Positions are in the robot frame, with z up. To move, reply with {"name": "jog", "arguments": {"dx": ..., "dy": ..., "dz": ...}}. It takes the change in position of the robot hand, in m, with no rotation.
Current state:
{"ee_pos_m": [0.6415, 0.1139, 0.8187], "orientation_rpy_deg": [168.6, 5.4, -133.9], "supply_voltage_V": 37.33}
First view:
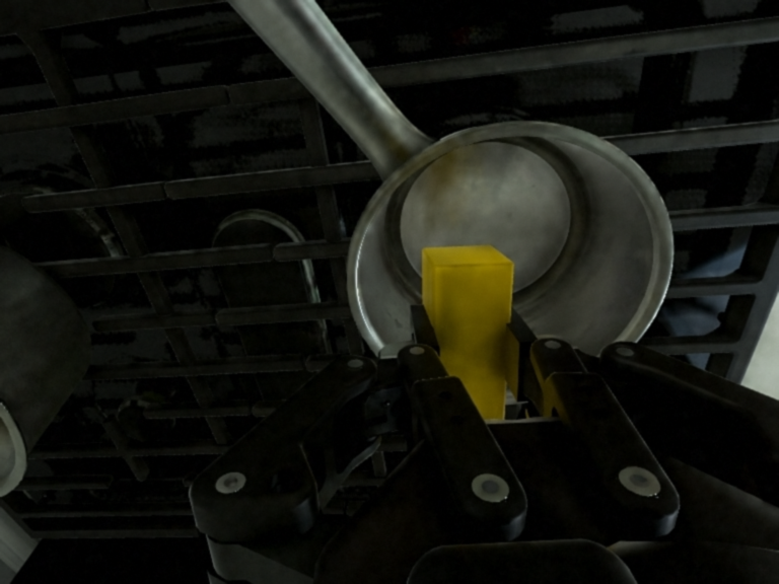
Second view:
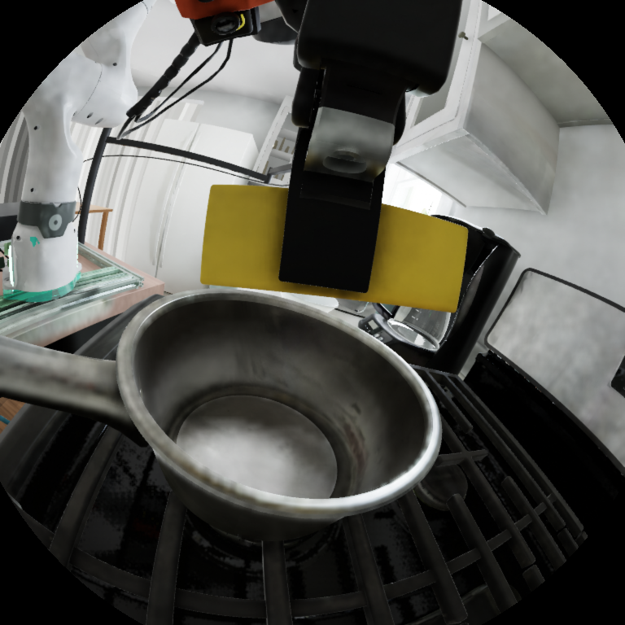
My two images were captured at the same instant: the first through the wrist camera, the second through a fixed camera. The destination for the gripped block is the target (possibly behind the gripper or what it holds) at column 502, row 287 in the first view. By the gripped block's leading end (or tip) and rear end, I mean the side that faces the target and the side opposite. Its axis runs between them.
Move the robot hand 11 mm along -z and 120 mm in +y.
{"name": "jog", "arguments": {"dx": 0.0000, "dy": 0.1200, "dz": -0.0110}}

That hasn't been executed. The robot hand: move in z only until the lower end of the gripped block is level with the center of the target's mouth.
{"name": "jog", "arguments": {"dx": 0.0000, "dy": 0.0000, "dz": -0.0395}}

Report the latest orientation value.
[168.6, 5.4, -133.9]
